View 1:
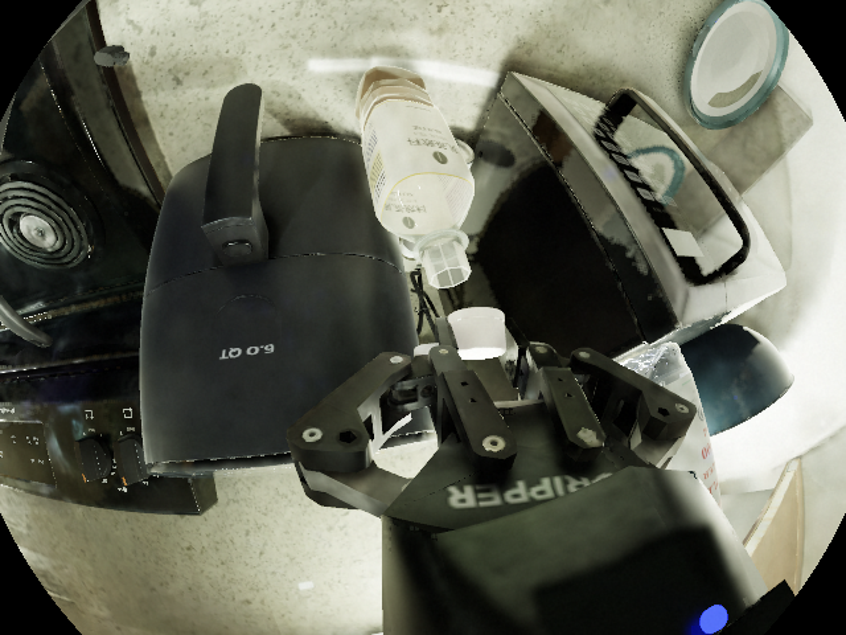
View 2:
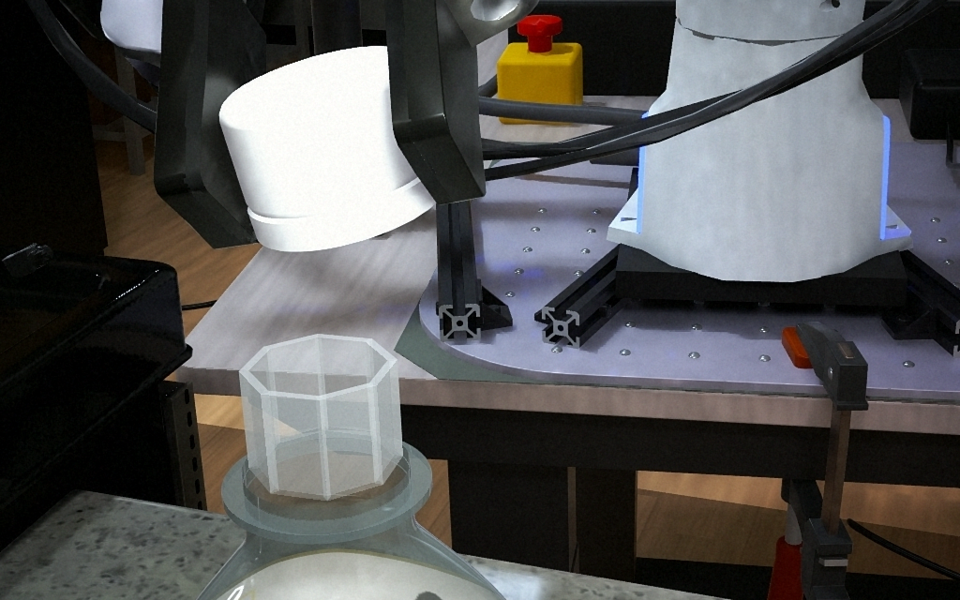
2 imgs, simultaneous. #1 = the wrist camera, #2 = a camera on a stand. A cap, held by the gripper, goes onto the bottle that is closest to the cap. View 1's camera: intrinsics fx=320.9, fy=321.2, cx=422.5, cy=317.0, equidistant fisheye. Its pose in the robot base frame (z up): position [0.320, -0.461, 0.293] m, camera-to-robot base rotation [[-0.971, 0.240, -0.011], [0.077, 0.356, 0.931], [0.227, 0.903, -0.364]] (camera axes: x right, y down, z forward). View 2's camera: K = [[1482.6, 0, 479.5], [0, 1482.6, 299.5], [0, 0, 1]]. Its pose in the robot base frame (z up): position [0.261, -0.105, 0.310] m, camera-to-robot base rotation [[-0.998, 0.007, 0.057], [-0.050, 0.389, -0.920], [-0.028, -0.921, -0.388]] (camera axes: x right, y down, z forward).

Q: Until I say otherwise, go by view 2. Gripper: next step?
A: Tilt the cap's tail end 13 degrees to the right, pivoting on its leading end. Move the cap 7 mm to the left. Then guide it straight on.
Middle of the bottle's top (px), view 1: (450, 277)
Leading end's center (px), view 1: (475, 316)
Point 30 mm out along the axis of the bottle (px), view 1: (465, 328)
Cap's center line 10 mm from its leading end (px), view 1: (477, 335)
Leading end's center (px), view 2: (353, 207)
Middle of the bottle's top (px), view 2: (318, 365)
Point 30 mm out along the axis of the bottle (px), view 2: (303, 177)
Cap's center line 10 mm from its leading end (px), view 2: (333, 144)
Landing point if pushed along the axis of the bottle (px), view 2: (363, 364)
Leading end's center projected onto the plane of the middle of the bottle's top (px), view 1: (462, 274)
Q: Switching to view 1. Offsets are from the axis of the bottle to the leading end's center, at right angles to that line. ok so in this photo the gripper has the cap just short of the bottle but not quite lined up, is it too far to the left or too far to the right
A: too far to the right
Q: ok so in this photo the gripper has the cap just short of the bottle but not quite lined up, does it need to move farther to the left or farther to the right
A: farther to the left
